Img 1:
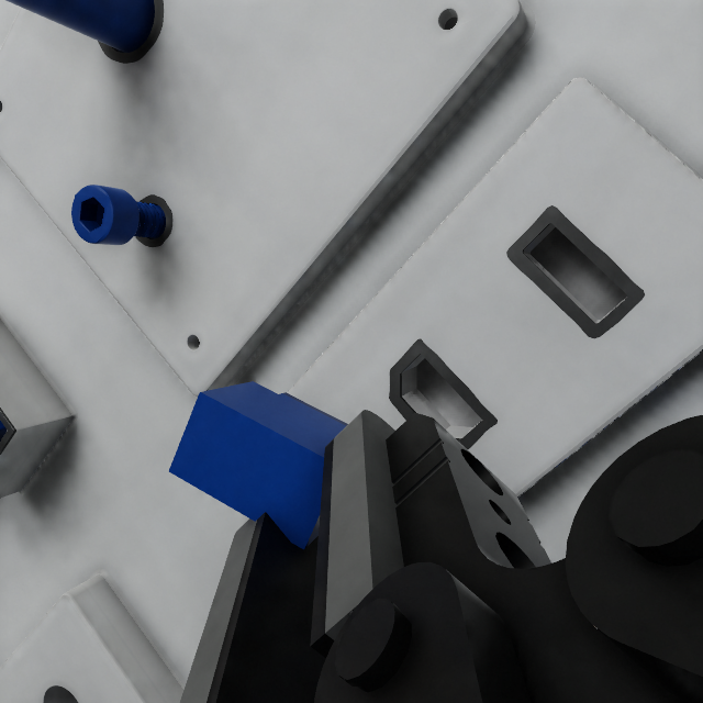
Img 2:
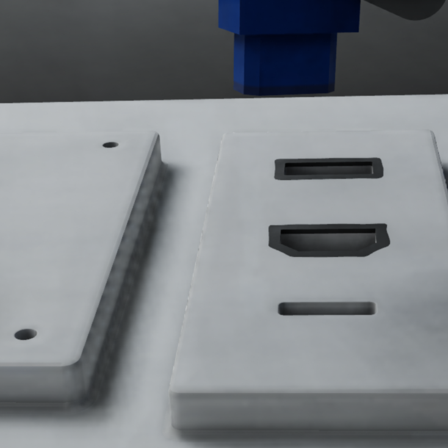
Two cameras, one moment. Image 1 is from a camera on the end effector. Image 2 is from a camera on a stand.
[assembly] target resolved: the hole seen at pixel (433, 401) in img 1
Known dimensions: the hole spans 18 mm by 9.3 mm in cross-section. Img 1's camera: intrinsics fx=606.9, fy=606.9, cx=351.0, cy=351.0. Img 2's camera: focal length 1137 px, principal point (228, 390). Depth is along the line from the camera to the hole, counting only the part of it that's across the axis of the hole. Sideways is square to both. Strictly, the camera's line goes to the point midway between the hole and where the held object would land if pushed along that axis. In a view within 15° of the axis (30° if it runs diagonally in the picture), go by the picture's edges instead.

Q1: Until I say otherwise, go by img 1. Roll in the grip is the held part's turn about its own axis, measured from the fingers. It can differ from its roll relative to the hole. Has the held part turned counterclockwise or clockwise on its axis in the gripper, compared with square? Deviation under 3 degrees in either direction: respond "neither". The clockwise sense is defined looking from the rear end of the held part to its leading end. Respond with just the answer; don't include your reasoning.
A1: Counterclockwise

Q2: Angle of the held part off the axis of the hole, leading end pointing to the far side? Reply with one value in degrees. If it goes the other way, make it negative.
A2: +9

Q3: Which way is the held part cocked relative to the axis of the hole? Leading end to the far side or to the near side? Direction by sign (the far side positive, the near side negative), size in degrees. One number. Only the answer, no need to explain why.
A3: +9

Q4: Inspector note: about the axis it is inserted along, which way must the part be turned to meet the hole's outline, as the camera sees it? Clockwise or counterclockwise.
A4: clockwise

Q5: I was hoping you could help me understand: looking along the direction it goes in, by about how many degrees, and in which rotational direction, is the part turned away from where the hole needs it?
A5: 22° counterclockwise

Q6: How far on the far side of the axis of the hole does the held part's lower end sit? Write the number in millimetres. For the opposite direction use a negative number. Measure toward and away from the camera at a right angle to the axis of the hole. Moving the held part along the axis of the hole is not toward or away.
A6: +9

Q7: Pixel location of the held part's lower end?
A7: (318, 434)

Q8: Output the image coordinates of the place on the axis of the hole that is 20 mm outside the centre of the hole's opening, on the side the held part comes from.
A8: (400, 423)

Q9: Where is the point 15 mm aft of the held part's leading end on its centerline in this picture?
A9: (283, 452)

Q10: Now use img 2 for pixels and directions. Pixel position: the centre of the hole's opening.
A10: (327, 240)

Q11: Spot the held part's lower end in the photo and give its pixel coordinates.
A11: (285, 91)

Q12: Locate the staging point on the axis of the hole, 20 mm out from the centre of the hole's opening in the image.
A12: (327, 139)

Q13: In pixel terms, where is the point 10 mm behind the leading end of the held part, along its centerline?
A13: (287, 30)

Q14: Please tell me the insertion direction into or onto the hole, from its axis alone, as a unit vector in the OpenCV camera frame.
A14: [0.04, 0.85, 0.53]

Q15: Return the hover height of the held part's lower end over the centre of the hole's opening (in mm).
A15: 31

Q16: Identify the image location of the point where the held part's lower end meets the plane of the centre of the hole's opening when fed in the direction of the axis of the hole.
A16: (288, 257)

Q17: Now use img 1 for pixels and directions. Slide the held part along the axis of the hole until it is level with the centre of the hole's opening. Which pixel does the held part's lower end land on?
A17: (386, 398)

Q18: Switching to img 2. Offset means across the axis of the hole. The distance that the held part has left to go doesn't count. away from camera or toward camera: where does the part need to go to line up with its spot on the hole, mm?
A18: away from camera, 7 mm

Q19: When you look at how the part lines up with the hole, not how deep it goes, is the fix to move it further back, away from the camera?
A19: Yes
